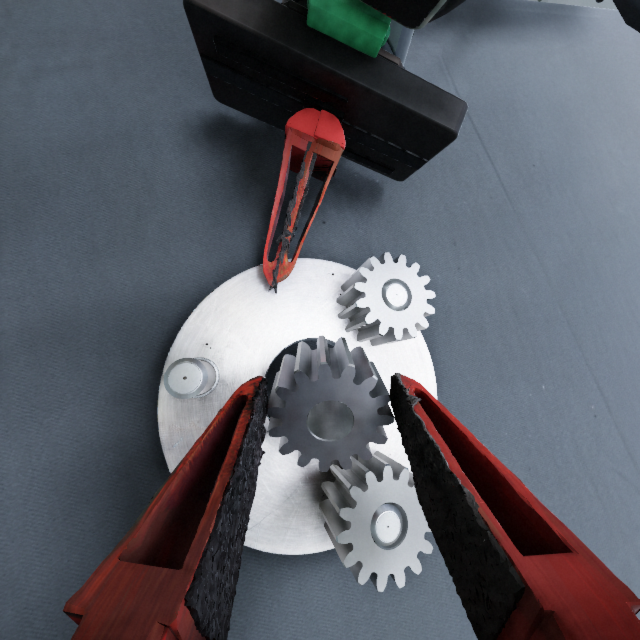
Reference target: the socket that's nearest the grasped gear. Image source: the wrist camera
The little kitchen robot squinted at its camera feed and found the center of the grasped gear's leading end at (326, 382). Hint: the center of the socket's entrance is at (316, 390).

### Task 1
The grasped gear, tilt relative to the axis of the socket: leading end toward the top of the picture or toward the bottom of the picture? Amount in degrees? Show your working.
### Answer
Leading end at (326, 382)
20 mm back along its center line: (329, 411)
If it were straight, that would be at (342, 384)
The difference has a component of 27.9 px toward the bottom of the picture
At about 2.99 px/mm, that's 27.9 / 2.99 = 9.3 mm
Its rear end leans asin(9.3 / 20) = 28° that way, so its leading end points toward the top of the picture
Answer: up, 28°
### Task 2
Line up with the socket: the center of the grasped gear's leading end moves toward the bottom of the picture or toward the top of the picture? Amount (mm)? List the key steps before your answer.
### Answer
Leading end at (326, 382), socket at (316, 390)
Gap along the axis ≈ 19.3 mm
Pushed straight in, it lands at (315, 381)
Its miss has a component of 8.7 px toward the top of the picture
Scale that way ≈ 2.11 px/mm
Offset = 8.7 / 2.11 = 4.1 mm
Answer: down, 4.1 mm
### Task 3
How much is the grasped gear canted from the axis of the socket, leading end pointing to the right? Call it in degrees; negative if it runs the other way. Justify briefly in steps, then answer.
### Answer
Leading end at (326, 382)
20 mm back along its center line: (329, 411)
If it were straight, that would be at (342, 384)
The difference has a component of 11.0 px to the left
At about 2.74 px/mm, that's 11.0 / 2.74 = 4.0 mm
Its rear end leans asin(4.0 / 20) = 12° that way, so its leading end points to the right
Answer: 12
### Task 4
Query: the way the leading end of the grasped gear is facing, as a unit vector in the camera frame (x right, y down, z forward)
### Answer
[-0.03, -0.28, 0.96]
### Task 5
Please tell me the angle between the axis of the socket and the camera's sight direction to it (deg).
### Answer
14°
